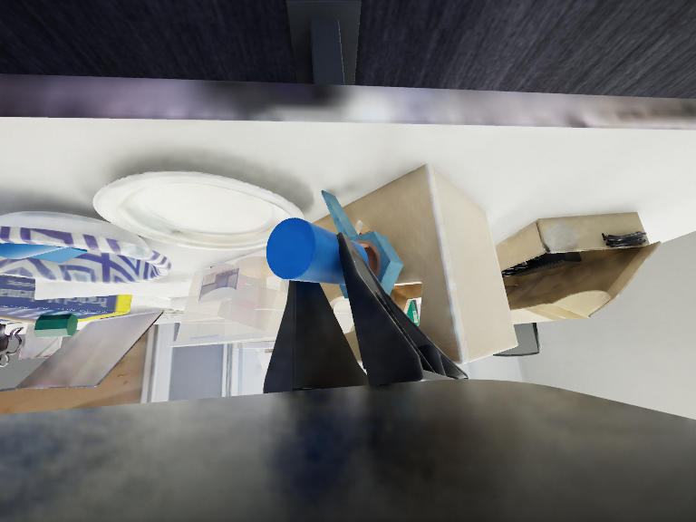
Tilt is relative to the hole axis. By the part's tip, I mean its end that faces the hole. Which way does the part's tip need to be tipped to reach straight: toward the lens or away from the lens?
Toward the lens, by 13.4°.

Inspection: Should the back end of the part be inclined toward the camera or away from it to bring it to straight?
The back end should be inclined 13.4° away from the camera.
